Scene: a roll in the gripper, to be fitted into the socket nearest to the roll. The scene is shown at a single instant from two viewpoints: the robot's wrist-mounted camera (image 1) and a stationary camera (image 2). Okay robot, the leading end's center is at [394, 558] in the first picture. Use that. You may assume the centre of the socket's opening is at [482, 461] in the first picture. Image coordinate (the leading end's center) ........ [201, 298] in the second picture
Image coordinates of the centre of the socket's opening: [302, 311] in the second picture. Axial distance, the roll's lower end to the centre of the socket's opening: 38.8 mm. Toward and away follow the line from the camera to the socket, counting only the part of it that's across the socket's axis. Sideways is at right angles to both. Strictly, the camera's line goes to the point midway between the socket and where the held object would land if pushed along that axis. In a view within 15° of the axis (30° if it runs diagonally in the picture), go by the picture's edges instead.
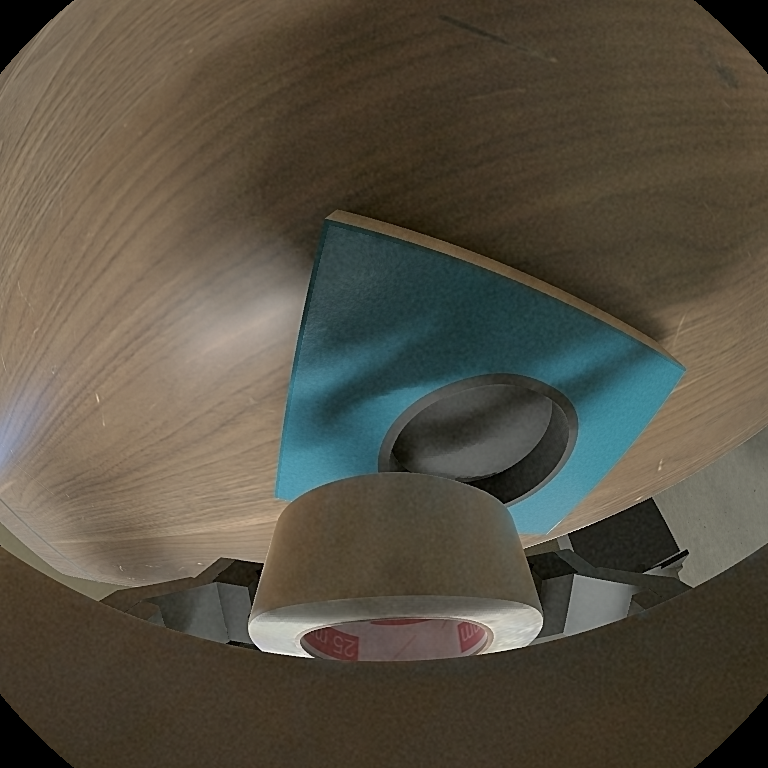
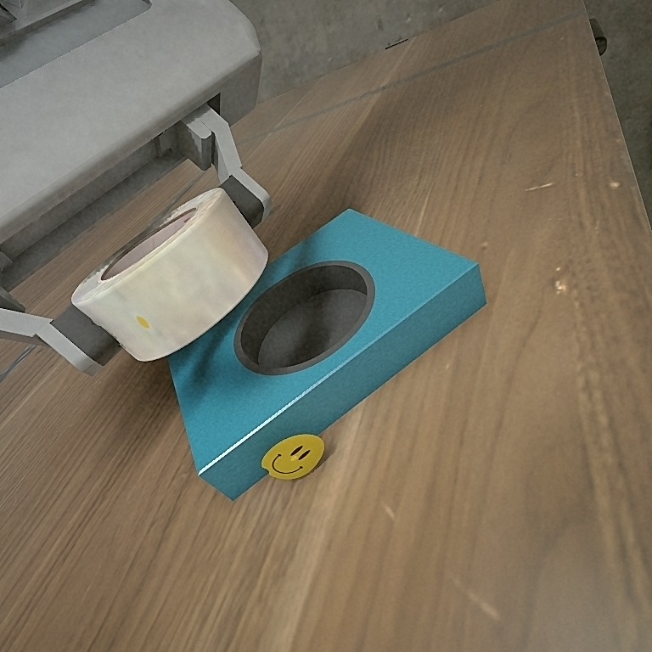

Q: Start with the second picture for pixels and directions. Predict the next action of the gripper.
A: Swing the roll's back end 3° right and 7° towards the camera, pivoting on its leading end. Shift the roll 32.7 mm right and 7.4 mm away from the camera. Then guide it straight in.
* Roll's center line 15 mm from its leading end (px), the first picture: [395, 605]
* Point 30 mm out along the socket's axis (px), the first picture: [501, 530]
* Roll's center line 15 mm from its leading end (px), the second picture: [175, 269]
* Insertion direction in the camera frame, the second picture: [0.40, 0.68, 0.62]
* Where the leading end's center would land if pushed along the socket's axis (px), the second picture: [251, 358]
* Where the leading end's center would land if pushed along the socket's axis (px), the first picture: [391, 458]

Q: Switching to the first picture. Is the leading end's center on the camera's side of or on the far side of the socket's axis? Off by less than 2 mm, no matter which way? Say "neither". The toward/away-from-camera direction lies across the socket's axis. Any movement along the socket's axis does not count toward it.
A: Camera's side

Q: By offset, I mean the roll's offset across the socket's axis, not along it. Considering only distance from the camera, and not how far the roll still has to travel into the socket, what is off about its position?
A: It is too close to the camera
